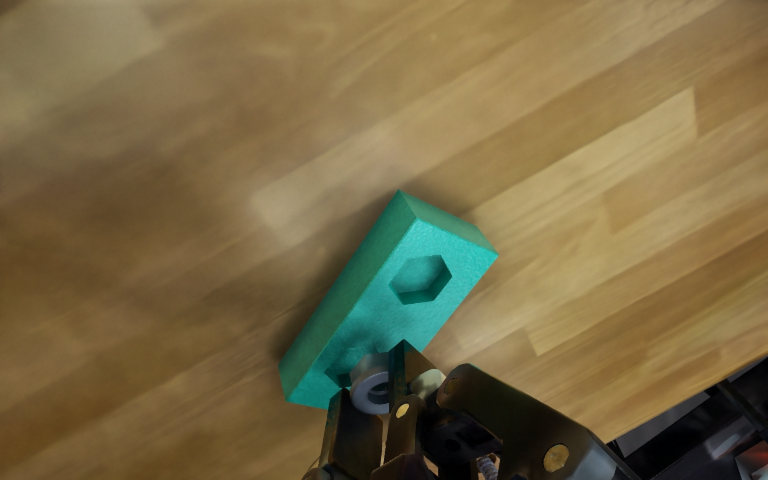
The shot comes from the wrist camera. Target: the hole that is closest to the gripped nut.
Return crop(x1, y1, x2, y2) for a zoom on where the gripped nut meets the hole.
crop(310, 280, 460, 430)
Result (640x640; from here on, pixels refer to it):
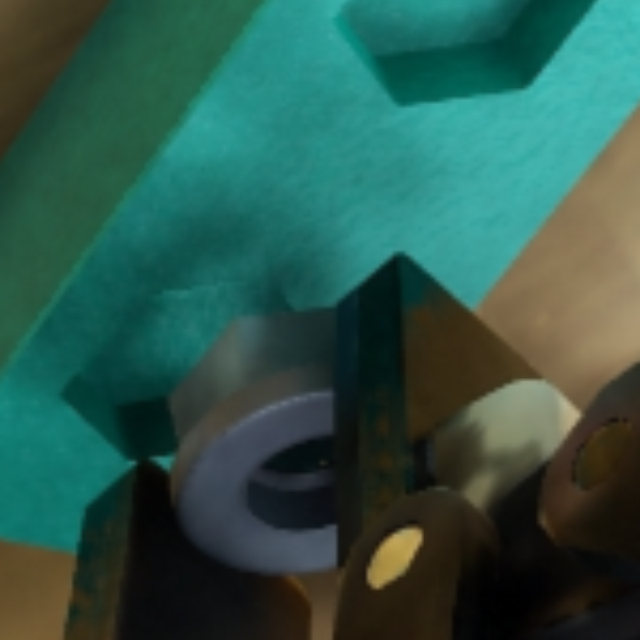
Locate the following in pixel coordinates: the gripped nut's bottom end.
(284, 380)
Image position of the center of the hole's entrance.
(194, 371)
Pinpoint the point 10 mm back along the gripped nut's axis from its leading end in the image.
(310, 469)
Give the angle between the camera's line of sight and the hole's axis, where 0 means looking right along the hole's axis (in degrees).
49°
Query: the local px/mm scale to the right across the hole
11.0
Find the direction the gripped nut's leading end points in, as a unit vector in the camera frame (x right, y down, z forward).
[-0.22, -0.58, 0.79]
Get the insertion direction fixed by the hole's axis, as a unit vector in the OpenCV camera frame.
[-0.30, -0.55, 0.78]
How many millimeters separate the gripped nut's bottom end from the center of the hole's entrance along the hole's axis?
8 mm
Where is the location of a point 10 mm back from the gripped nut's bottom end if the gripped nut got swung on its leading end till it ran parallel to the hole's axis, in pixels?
(318, 466)
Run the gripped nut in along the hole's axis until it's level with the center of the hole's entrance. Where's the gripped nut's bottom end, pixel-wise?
(260, 318)
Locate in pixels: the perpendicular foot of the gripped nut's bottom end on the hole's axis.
(217, 434)
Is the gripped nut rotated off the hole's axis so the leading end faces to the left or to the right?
Right
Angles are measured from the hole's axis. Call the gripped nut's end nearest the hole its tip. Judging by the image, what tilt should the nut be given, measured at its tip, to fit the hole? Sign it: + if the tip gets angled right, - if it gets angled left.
-4°
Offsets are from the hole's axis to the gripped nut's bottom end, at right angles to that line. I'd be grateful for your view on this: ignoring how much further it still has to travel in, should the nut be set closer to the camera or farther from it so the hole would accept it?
farther
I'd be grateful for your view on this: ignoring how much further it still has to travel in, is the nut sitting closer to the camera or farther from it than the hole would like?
closer
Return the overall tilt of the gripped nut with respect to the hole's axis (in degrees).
4°
